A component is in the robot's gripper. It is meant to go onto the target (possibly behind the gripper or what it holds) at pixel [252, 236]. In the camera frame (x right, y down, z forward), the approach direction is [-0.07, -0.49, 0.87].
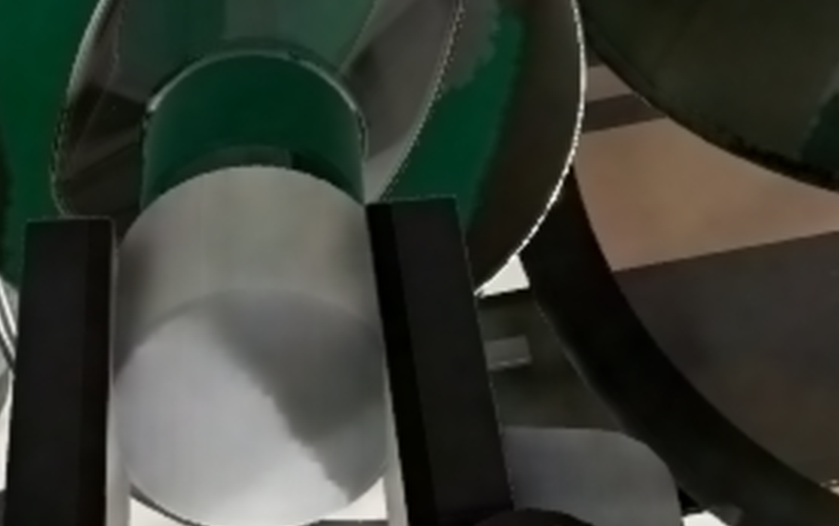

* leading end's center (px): (255, 287)
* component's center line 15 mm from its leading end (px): (256, 393)
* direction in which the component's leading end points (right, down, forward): [-0.08, -0.51, 0.86]
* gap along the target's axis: 13.7 mm
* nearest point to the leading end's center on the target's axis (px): (253, 320)
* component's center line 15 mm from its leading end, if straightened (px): (255, 391)
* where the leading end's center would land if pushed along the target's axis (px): (254, 204)
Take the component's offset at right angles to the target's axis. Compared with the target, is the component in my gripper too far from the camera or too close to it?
It's too close to the camera.
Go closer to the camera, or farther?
Farther.
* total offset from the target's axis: 3.3 mm
